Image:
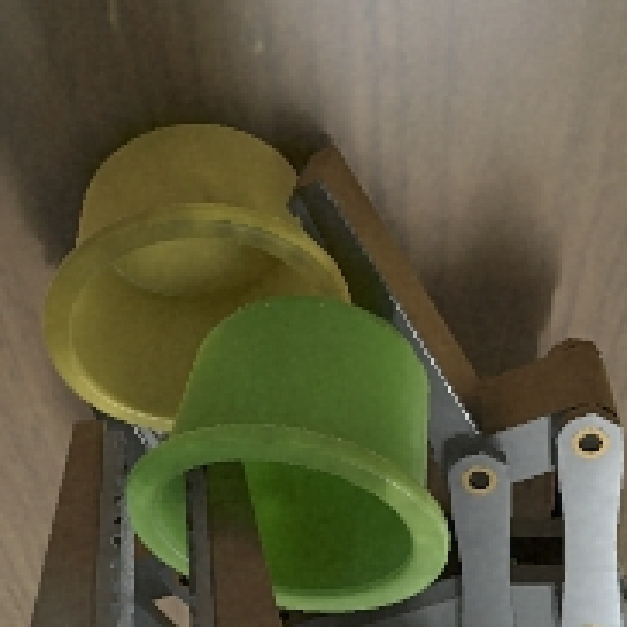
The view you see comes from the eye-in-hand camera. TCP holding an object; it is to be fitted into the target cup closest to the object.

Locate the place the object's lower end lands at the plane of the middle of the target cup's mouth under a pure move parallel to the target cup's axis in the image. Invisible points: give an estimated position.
(309, 338)
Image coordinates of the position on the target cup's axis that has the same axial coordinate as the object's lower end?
(197, 367)
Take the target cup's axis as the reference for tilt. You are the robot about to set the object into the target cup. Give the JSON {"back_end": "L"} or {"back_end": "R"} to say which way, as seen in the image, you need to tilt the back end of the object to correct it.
{"back_end": "R"}
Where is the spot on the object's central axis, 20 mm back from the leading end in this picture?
(294, 461)
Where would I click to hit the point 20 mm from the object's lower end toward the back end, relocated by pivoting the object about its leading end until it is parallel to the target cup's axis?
(322, 459)
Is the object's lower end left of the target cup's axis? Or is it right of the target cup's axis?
right
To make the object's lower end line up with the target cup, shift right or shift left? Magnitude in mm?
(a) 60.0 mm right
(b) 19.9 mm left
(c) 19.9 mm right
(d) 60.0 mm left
b
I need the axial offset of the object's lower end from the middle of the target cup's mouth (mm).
6.9
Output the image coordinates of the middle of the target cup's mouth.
(196, 338)
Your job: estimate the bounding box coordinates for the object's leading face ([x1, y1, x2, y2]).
[210, 294, 419, 429]
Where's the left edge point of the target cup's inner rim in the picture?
(70, 347)
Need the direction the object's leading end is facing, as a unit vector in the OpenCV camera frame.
[0.23, -0.81, 0.54]
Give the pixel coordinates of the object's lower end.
(312, 367)
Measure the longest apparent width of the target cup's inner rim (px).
255
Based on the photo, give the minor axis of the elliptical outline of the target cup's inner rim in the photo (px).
177
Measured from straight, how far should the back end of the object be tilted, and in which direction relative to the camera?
2.7°, toward the camera
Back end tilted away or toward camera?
away
